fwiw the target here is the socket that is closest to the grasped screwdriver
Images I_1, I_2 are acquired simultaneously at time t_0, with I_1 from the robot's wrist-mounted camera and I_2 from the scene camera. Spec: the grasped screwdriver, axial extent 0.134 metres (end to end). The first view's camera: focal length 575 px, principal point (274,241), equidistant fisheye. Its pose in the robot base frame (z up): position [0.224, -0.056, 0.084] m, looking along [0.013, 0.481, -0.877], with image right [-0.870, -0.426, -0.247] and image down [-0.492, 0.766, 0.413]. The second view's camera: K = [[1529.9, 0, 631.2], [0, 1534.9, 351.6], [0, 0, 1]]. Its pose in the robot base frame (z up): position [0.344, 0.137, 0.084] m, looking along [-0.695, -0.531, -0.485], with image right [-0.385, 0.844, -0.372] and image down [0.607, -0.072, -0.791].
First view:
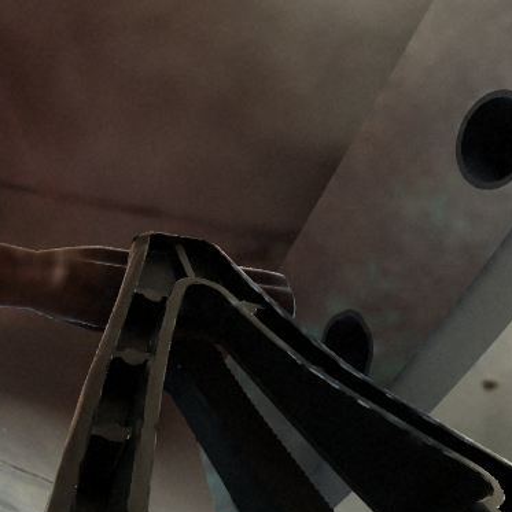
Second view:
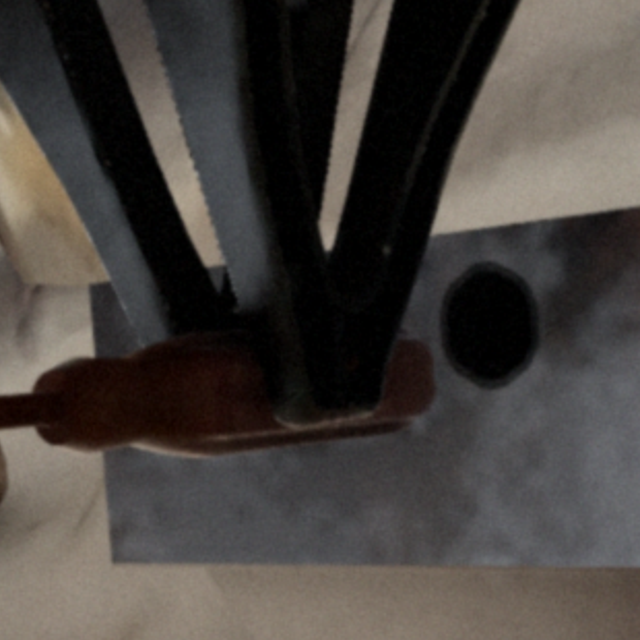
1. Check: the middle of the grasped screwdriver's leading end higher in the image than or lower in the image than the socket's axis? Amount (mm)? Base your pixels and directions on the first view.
6.9 mm higher
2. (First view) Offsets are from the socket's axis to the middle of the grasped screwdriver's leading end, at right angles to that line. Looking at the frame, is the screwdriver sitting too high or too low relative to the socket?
Too high
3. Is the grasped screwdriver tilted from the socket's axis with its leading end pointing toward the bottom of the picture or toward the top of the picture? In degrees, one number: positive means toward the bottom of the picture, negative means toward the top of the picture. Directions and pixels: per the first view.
-1
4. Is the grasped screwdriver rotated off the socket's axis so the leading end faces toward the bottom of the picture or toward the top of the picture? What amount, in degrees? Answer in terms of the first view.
1° up
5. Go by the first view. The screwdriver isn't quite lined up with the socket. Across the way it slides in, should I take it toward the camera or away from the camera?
toward
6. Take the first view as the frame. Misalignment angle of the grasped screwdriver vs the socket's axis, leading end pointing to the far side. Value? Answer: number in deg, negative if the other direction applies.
-1
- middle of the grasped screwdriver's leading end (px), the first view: (282,311)
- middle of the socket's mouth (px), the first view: (344,353)
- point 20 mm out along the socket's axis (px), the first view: (256,346)
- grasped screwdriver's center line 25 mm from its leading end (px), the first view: (155,296)
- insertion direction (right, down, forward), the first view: [0.85, 0.17, 0.49]
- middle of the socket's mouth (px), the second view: (488,325)
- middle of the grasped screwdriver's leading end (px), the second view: (404,376)
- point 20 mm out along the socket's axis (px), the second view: (392,330)
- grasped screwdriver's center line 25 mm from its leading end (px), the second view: (268,388)
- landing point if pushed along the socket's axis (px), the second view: (470,370)
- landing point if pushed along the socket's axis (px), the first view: (342,318)
